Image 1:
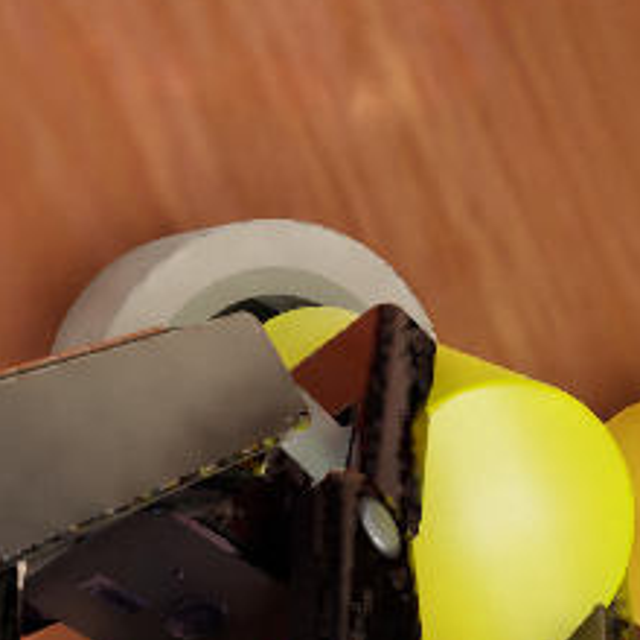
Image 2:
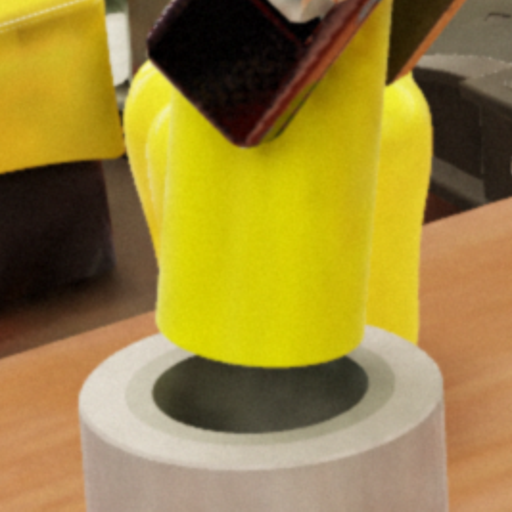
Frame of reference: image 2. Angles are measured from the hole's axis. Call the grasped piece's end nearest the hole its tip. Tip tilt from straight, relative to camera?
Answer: 2° toward the camera.
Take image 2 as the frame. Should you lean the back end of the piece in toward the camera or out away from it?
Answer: toward
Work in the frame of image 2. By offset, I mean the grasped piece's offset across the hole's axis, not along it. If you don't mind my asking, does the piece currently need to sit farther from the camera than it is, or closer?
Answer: closer
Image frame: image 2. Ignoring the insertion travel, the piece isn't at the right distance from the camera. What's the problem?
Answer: It's too far from the camera.
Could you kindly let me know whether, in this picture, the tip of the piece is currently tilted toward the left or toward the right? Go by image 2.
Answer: The tip is tilted toward the left.
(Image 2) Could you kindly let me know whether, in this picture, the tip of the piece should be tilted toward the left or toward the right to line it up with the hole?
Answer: The tip should be tilted toward the right.
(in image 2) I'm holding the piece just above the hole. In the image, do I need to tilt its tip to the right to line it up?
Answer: Yes
